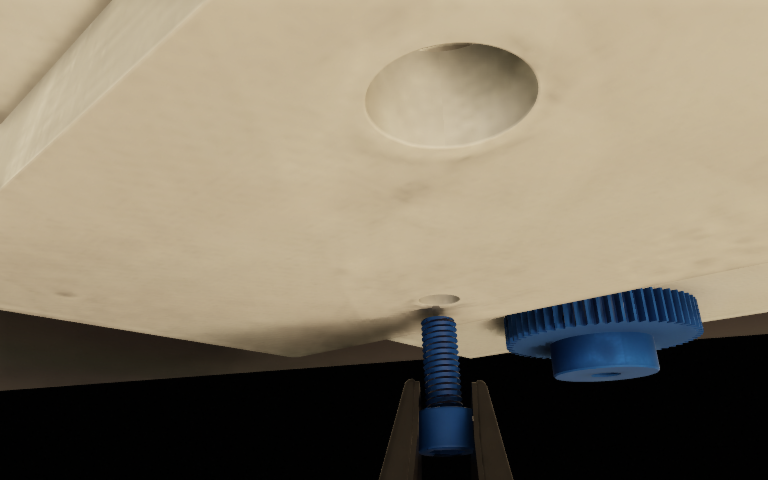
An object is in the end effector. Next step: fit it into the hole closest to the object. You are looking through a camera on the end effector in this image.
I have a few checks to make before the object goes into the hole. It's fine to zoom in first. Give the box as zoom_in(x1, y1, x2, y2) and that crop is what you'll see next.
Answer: zoom_in(340, 240, 570, 470)
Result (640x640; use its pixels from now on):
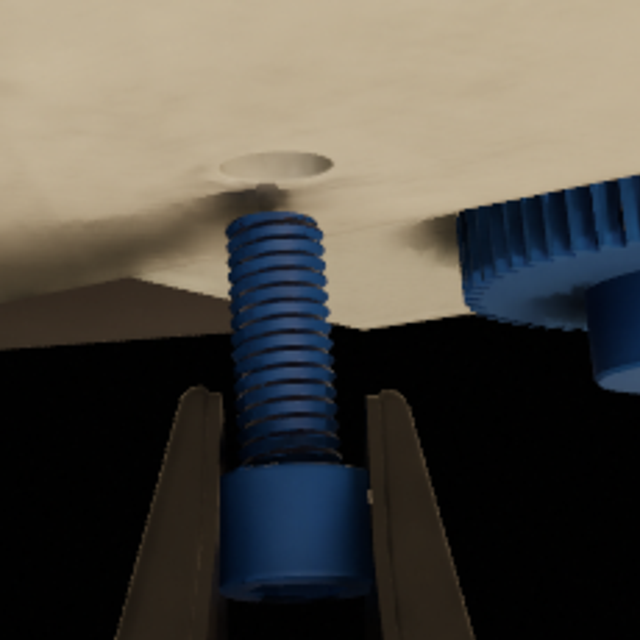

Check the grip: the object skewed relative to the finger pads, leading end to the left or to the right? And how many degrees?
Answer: left, 3.7°

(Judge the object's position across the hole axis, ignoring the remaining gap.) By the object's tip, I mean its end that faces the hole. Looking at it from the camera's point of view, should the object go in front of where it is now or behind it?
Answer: front

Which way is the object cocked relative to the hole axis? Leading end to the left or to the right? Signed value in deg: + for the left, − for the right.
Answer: 0.7

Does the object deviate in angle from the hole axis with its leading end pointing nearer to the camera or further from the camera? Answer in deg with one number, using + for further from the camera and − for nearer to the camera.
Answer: 6.9

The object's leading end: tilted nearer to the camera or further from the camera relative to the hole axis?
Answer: further

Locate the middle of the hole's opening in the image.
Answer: (275, 168)

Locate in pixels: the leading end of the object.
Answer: (274, 228)

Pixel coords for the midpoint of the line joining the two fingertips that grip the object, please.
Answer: (302, 430)

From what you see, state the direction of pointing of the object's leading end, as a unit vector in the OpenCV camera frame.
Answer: [-0.02, -0.88, 0.48]

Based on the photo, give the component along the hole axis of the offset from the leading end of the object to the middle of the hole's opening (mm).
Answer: 3 mm

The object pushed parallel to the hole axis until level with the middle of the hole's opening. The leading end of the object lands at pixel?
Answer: (272, 191)

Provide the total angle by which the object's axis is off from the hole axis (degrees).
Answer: 6.9°
